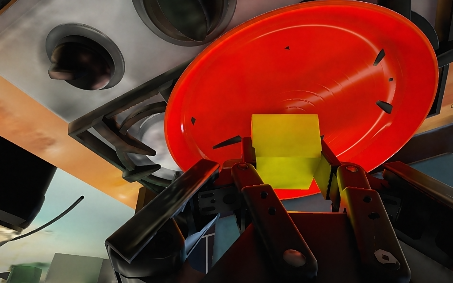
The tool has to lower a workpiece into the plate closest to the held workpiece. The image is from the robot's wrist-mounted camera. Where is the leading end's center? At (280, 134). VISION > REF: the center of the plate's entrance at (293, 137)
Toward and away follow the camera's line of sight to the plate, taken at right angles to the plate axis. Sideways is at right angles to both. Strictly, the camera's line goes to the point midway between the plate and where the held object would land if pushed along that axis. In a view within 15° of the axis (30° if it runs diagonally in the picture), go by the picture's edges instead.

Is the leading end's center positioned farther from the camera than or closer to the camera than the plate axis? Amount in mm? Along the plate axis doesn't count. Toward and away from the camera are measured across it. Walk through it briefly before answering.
Leading end at (280, 134), plate at (293, 137)
Gap along the axis ≈ 6.1 mm
Pushed straight in, it lands at (278, 128)
Its miss has a component of 13.2 px closer to the camera
Scale that way ≈ 0.93 px/mm
Offset = 13.2 / 0.93 = 14.2 mm
So: Closer, 14.2 mm

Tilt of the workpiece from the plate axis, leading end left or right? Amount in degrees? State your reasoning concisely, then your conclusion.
Leading end at (280, 134)
20 mm back along its center line: (283, 158)
If it were straight, that would be at (287, 157)
The difference has a component of 3.6 px left
At about 1.63 px/mm, that's 3.6 / 1.63 = 2.2 mm
Its back end leans asin(2.2 / 20) = 6° that way, so its leading end points right
So: Right, 6 deg

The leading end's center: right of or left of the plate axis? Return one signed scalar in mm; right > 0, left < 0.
-7.6

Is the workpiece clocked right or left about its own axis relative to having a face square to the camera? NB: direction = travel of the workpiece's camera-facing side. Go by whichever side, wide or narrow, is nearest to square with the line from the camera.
Right

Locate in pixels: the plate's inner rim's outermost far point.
(308, 194)

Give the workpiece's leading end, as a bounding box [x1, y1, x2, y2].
[249, 113, 318, 151]

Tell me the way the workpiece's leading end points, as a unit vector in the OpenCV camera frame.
[0.04, -0.78, 0.62]

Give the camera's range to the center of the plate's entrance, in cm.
18.7 cm

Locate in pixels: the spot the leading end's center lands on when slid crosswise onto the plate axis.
(295, 144)
